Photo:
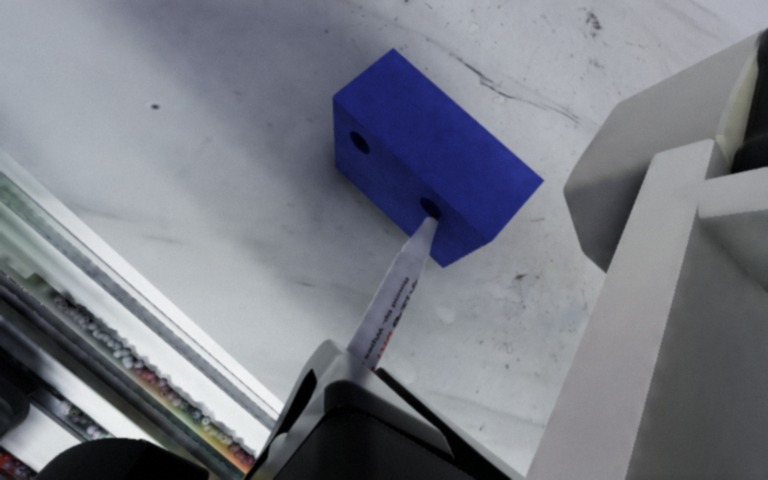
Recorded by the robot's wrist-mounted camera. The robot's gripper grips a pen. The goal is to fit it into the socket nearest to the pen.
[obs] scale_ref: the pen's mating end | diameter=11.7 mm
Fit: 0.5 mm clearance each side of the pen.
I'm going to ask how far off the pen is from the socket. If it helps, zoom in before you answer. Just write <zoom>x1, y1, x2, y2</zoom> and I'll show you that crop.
<zoom>350, 150, 490, 290</zoom>
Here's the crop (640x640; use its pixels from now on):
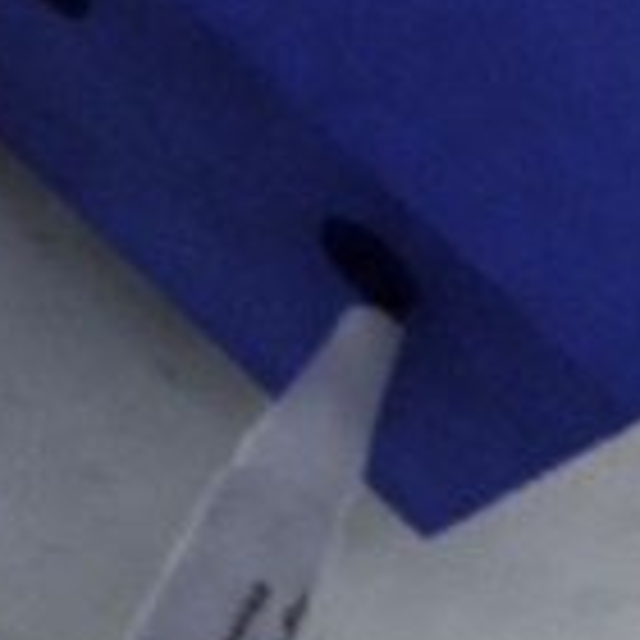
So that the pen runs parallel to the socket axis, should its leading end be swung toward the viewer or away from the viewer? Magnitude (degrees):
Toward, 9°
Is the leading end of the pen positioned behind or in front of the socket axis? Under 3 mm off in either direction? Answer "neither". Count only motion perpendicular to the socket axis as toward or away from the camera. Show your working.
Leading end at [395, 285], socket at [368, 265]
Gap along the axis ≈ 0.0 mm
Pushed straight in, it lands at [395, 285]
Its miss has a component of 4.5 px toward the viewer
Scale that way ≈ 4.23 px/mm
Offset = 4.5 / 4.23 = 1.1 mm
So: neither
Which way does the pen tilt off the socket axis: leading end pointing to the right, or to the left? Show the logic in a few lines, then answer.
Leading end at [395, 285]
30 mm back along its center line: [266, 532]
If it were straight, that would be at [192, 495]
The difference has a component of 77.1 px to the right
At about 10.77 px/mm, that's 77.1 / 10.77 = 7.2 mm
Its rear end leans asin(7.2 / 30) = 14° that way, so its leading end points to the left
So: Left
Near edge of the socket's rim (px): [387, 244]
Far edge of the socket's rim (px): [350, 284]
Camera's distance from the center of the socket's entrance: 15.6 cm
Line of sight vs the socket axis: 65°
